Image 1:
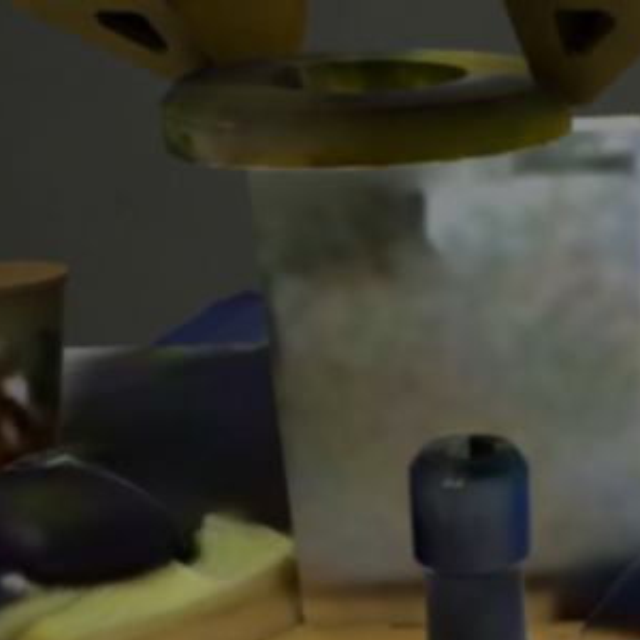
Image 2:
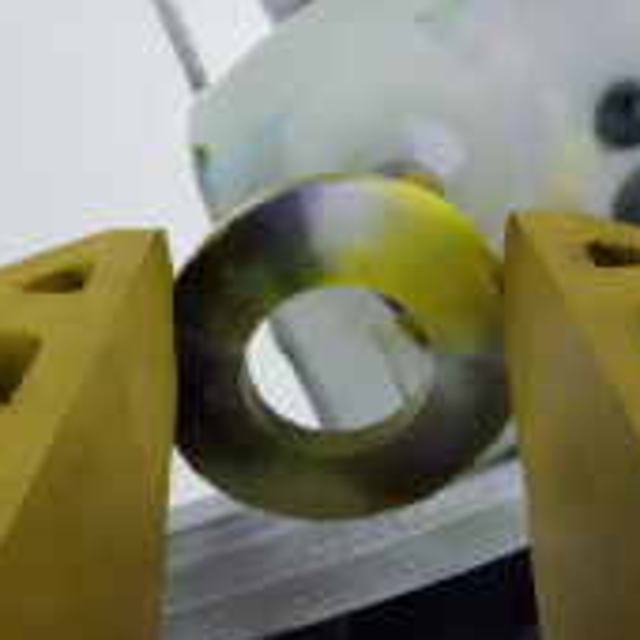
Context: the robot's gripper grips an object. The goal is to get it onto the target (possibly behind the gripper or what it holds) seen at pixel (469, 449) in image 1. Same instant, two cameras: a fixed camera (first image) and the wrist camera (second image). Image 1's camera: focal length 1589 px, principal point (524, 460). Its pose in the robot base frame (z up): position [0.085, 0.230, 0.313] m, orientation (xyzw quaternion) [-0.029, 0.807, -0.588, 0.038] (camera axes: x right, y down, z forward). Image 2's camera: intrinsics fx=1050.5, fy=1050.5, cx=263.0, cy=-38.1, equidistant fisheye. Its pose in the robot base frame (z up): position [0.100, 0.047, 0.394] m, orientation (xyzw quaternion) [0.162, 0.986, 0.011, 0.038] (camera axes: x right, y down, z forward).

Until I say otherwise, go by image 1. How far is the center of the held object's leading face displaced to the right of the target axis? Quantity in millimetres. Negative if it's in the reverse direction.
-7.8
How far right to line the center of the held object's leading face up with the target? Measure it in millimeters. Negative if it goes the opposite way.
7.8
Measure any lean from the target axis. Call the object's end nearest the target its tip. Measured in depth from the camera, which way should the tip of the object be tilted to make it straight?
Toward the camera
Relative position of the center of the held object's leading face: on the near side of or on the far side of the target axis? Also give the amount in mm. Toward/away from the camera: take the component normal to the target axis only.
6.6 mm to the far side
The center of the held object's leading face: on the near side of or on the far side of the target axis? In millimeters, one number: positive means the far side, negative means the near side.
6.6
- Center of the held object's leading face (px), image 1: (369, 137)
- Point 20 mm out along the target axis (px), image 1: (461, 233)
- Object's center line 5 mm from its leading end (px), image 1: (365, 81)
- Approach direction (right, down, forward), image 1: [0.03, 0.95, 0.30]
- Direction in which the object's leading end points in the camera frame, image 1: [0.03, 0.94, 0.34]
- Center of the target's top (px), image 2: (416, 277)
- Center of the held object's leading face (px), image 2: (334, 349)
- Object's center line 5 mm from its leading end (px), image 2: (334, 371)
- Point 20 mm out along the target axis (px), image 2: (428, 338)
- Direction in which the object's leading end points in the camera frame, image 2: [0.06, -0.07, 1.00]
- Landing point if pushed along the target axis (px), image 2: (335, 261)
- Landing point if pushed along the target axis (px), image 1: (386, 432)
